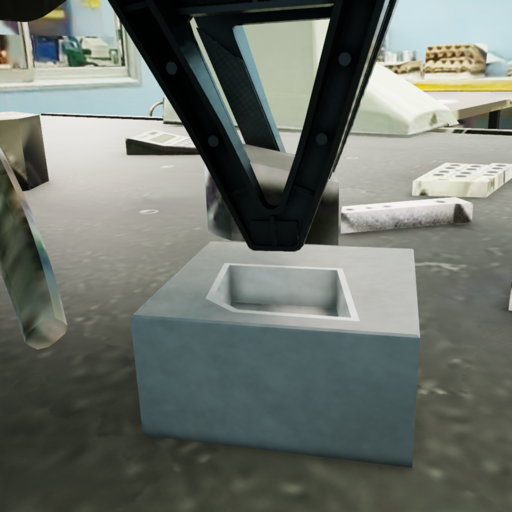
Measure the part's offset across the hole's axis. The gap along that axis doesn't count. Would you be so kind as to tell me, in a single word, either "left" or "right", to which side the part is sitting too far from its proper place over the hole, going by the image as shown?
left
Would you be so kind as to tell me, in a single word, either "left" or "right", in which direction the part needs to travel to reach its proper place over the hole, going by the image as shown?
right
